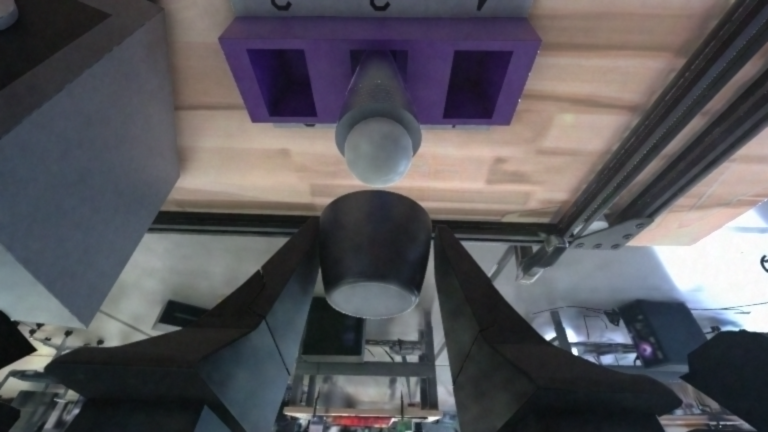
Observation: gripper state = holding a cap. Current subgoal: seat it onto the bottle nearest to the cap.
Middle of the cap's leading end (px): (375, 228)
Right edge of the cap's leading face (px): (431, 231)
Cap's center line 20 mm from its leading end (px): (373, 272)
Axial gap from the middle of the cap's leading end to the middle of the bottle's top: 29.1 mm
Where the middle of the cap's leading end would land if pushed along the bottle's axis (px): (378, 177)
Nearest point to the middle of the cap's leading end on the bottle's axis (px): (375, 228)

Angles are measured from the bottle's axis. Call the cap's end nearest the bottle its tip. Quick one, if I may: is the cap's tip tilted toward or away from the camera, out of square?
Away

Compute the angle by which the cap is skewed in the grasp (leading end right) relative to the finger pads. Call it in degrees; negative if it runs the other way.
0.0

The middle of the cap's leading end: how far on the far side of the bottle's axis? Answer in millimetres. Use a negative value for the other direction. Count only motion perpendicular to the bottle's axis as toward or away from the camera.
+0.2

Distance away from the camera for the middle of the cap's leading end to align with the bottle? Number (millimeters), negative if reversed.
-0.2
